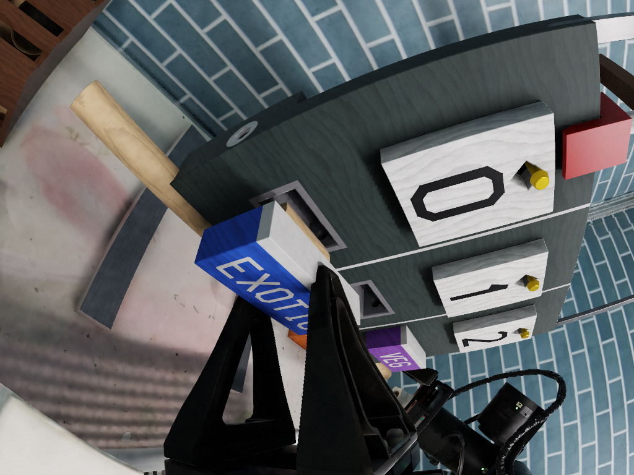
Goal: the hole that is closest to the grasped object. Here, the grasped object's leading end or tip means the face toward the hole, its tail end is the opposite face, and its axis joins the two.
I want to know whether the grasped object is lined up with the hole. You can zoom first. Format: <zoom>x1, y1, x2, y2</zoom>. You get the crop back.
<zoom>180, 150, 410, 380</zoom>
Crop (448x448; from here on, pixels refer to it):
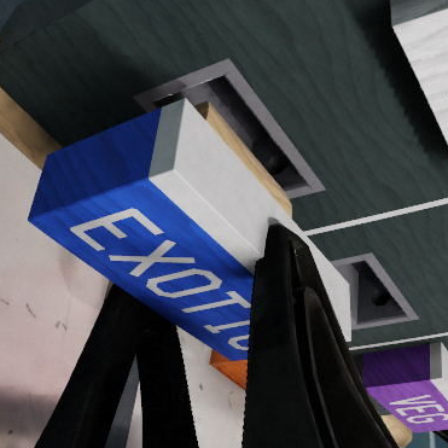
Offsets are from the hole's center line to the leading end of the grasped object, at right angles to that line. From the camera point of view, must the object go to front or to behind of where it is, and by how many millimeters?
To behind, 3.0 mm
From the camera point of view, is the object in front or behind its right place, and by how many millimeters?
In front, 3.0 mm
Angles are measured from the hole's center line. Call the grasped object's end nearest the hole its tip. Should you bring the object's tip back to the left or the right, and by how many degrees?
The right, 5°
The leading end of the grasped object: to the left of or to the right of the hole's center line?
Left
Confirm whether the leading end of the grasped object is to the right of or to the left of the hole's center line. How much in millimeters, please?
Left, 2.3 mm
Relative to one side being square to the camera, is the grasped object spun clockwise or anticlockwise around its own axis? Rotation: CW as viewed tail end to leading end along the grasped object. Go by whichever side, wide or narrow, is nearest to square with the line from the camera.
Anticlockwise
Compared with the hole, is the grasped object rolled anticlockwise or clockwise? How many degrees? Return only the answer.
Clockwise, 1°
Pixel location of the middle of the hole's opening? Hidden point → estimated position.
(234, 145)
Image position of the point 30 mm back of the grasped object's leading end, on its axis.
(212, 267)
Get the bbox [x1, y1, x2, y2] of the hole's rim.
[154, 75, 307, 201]
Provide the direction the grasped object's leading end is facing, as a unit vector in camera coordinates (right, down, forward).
[0.03, -0.78, 0.62]
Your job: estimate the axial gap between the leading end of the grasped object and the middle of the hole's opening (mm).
7.7 mm
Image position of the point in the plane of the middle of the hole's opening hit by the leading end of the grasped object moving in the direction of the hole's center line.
(227, 135)
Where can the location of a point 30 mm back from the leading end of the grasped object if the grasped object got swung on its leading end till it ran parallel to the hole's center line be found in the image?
(200, 265)
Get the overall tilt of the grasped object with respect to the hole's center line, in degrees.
5°
